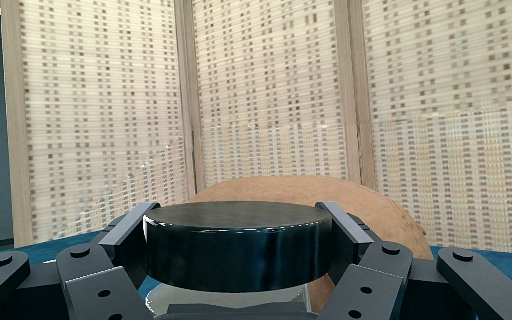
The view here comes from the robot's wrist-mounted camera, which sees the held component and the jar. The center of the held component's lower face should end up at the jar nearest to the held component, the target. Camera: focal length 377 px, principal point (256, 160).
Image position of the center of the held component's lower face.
(238, 260)
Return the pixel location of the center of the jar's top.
(227, 284)
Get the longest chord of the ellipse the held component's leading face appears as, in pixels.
188
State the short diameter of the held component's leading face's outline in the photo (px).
53
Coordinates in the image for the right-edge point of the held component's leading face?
(327, 258)
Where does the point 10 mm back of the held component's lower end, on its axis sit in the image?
(238, 231)
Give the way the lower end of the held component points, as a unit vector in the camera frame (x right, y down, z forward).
[0.00, 1.00, 0.01]
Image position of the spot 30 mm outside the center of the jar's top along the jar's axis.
(220, 202)
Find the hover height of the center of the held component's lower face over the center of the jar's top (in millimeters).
9
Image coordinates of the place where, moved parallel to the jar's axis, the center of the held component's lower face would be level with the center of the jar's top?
(240, 286)
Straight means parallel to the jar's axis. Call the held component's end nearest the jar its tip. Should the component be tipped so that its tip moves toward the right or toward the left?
Its tip should move toward the right.
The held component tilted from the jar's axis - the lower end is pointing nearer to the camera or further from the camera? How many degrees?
1° further
